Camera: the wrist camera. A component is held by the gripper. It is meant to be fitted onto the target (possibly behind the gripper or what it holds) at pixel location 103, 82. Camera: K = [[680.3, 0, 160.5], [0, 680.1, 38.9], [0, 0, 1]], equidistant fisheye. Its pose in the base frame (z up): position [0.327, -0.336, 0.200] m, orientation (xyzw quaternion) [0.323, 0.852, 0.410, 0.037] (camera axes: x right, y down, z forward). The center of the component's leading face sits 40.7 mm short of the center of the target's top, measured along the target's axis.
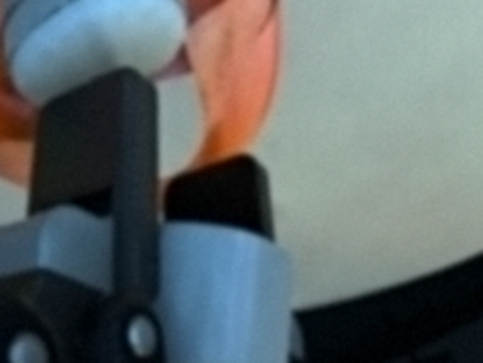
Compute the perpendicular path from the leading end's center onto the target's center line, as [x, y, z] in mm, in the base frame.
[3.7, -0.8, 0.0]

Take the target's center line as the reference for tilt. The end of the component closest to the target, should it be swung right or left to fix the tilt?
It should be swung left.

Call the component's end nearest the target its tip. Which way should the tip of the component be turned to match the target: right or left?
Left

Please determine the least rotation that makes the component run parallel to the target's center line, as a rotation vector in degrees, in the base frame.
[-6, -19, 0]

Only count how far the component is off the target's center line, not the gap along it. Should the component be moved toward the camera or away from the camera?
away from the camera

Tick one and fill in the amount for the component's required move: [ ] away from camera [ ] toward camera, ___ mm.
Away from camera, 1 mm
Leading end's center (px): [161, 260]

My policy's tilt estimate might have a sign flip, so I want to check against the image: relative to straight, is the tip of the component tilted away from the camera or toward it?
The tip is tilted toward the camera.

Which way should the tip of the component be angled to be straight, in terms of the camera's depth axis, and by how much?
Away from the camera, 5.5°
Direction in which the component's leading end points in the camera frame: [0.13, -0.80, 0.58]
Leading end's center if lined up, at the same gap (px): [141, 268]
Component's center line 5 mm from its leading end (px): [157, 289]

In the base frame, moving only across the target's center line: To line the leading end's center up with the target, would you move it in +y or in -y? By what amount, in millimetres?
-y, 1 mm
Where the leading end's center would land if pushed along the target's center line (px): [119, 74]
